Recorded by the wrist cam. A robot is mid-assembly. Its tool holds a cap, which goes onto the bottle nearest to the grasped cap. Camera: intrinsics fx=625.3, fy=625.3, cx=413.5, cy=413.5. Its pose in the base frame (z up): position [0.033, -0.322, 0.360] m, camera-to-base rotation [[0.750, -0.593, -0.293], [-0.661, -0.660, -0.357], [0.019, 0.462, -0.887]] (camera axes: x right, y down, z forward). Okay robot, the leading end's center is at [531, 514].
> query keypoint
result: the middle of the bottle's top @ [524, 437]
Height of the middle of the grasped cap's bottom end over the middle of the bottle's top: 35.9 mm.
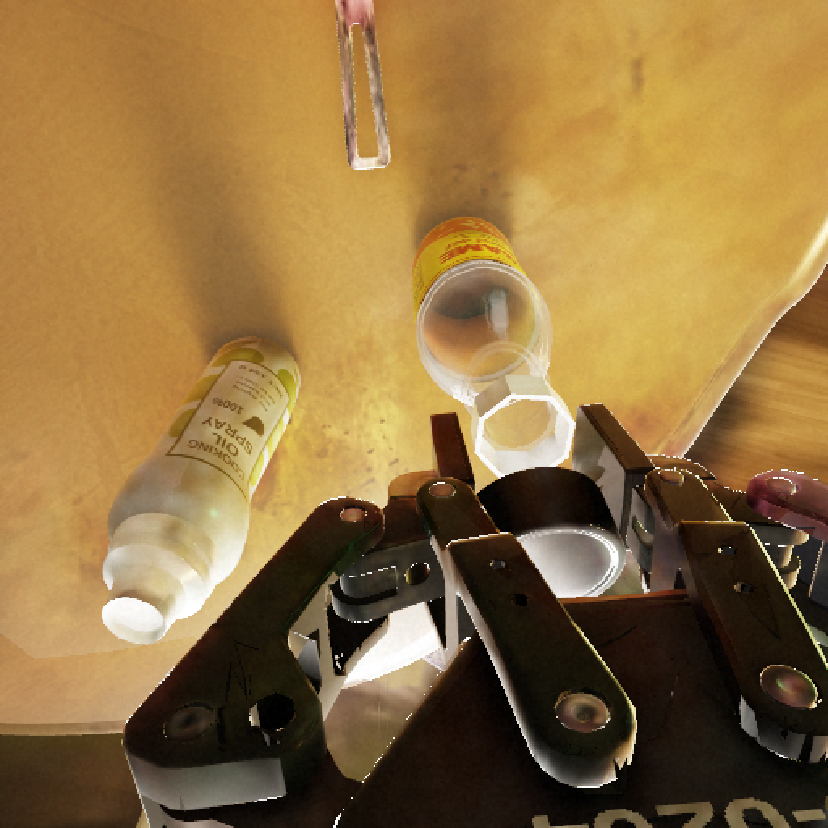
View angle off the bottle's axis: 32°
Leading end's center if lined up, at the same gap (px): [550, 510]

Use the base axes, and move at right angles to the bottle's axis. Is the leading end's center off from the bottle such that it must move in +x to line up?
Yes

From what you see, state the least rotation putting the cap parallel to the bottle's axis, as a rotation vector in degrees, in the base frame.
[-13, 7, 0]
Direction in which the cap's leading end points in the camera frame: [-0.08, -0.66, 0.74]

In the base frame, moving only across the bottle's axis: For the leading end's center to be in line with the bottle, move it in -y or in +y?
-y

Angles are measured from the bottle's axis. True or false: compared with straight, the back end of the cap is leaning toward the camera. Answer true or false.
false

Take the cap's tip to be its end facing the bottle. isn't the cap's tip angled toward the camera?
yes

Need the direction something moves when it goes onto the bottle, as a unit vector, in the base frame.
[0.00, 0.00, -1.00]
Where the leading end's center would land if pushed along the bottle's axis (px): [509, 441]
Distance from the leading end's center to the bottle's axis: 4.7 mm
